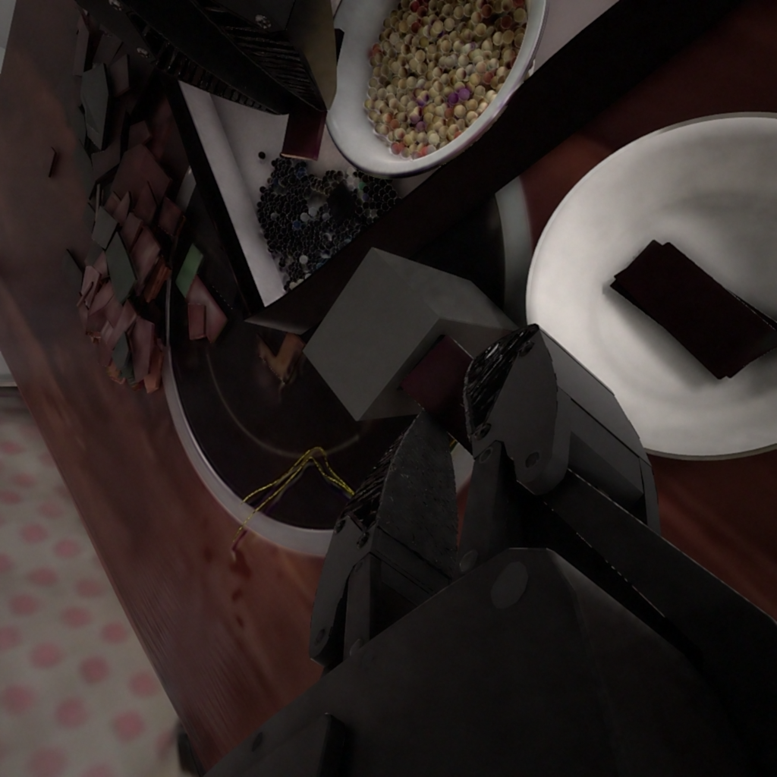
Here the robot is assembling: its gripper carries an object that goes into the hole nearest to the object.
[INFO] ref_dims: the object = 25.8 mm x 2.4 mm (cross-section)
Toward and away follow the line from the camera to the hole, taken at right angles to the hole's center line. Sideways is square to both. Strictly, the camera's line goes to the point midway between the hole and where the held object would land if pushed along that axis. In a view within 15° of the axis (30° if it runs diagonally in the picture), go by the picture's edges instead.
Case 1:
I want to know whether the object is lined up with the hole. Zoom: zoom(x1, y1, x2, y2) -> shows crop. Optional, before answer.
zoom(360, 250, 490, 380)
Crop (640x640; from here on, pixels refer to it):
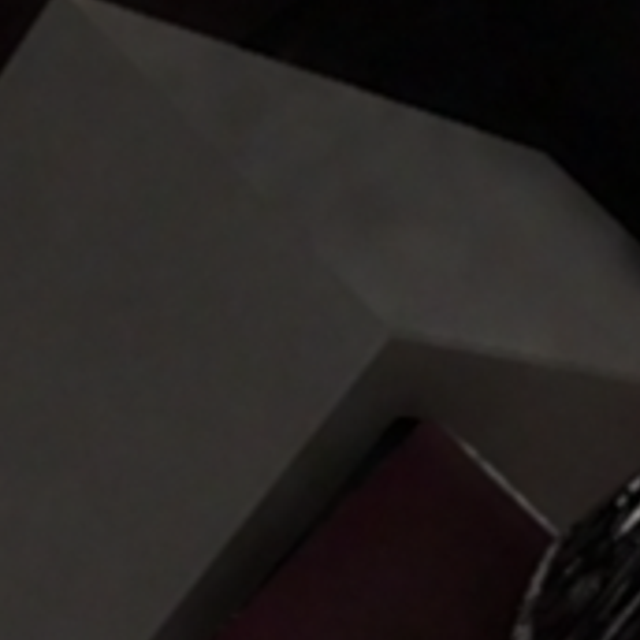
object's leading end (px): (309, 537)
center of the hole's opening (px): (300, 558)
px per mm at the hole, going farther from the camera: 5.1
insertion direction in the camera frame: [-0.59, -0.70, 0.40]
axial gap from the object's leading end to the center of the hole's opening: 1.7 mm
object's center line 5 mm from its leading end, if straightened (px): (350, 583)
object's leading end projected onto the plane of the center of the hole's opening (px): (295, 521)

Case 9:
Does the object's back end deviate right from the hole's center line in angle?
yes

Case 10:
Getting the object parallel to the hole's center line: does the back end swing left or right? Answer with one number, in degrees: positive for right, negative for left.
-4

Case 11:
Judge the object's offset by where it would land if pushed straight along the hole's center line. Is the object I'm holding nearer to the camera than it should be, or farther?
It's nearer than it should be.

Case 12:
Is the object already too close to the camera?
Yes

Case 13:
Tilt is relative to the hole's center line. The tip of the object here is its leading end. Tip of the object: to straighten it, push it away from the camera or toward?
Away

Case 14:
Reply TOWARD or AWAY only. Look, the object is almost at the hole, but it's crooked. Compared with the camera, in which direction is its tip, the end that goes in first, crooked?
TOWARD

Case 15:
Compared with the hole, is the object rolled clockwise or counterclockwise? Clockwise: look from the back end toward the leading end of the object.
clockwise

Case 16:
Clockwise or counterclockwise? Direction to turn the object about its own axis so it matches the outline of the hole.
counterclockwise
